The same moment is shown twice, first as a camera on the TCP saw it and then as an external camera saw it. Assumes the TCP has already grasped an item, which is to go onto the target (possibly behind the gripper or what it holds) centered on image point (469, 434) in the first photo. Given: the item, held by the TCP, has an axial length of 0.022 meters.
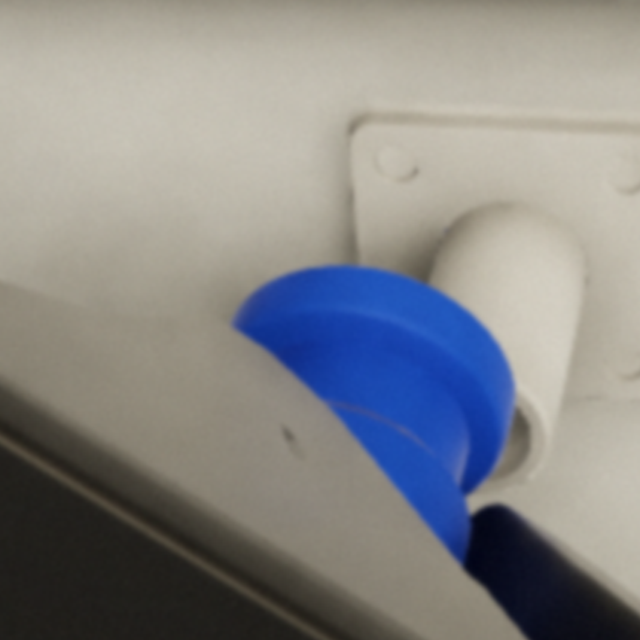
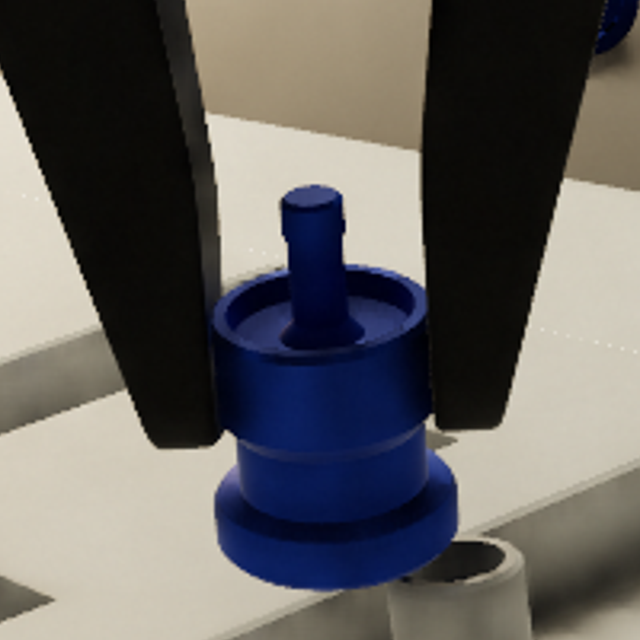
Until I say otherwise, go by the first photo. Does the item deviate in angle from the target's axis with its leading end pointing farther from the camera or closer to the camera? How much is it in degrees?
Closer, 8°
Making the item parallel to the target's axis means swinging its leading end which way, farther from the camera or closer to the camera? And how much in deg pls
Farther, 8°
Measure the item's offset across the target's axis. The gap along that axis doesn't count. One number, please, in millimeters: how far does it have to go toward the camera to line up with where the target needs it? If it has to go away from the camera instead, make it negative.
-4 mm
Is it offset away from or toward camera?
Toward
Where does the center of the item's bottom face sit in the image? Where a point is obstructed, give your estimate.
(370, 370)
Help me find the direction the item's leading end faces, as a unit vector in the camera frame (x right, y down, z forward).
[0.23, -0.66, 0.71]
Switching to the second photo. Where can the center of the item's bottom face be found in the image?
(338, 533)
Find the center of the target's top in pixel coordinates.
(453, 560)
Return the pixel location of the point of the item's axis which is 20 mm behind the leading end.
(313, 228)
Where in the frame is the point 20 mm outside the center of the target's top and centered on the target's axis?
(413, 241)
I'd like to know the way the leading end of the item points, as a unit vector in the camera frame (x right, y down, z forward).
[0.10, 0.88, 0.47]
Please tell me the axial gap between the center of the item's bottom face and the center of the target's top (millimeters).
2 mm
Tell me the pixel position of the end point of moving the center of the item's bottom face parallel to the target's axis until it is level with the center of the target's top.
(342, 565)
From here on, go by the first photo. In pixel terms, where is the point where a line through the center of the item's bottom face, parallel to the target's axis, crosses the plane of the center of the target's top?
(378, 345)
